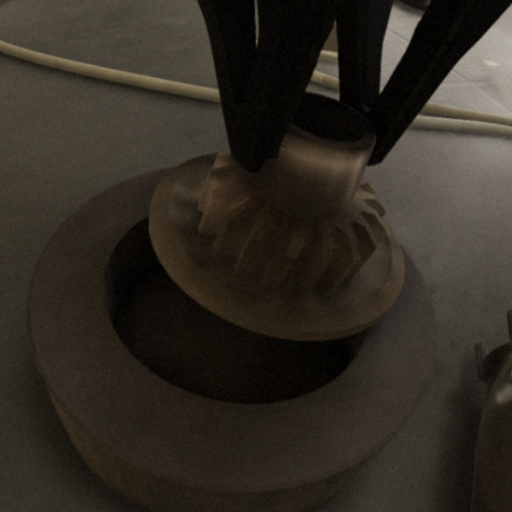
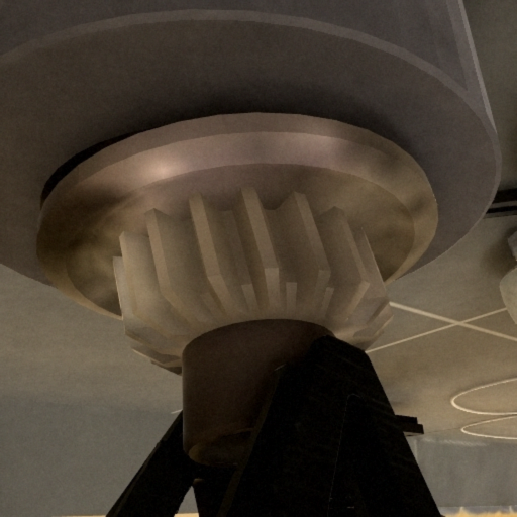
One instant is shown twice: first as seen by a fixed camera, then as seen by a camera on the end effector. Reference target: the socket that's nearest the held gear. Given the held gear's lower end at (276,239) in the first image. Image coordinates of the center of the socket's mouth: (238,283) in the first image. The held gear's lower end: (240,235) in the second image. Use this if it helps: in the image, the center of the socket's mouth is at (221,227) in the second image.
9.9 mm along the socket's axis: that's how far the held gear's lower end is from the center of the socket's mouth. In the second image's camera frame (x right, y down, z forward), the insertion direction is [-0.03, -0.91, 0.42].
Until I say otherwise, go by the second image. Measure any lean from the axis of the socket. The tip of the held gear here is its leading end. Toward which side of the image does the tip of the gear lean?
Left
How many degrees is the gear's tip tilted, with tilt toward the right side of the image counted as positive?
-4°
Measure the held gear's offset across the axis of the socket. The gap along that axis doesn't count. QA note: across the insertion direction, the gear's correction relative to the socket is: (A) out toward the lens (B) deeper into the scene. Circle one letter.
B
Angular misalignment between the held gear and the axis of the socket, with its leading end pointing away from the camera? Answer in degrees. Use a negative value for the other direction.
4
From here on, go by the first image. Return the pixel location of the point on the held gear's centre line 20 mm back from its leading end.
(294,189)
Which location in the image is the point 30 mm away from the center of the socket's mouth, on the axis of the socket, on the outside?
(249,210)
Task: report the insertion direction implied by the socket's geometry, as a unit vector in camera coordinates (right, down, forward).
[-0.13, 0.75, 0.65]
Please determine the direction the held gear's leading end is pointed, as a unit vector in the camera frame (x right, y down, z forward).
[-0.24, 0.75, 0.61]
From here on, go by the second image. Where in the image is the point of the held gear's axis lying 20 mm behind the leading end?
(249,320)
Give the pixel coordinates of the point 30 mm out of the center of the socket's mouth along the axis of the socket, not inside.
(222,344)
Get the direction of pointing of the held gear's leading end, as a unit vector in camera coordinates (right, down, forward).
[-0.11, -0.87, 0.48]
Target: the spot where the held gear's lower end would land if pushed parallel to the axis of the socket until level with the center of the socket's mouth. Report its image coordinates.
(239,195)
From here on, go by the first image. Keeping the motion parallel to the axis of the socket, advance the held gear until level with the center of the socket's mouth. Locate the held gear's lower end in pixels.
(272,261)
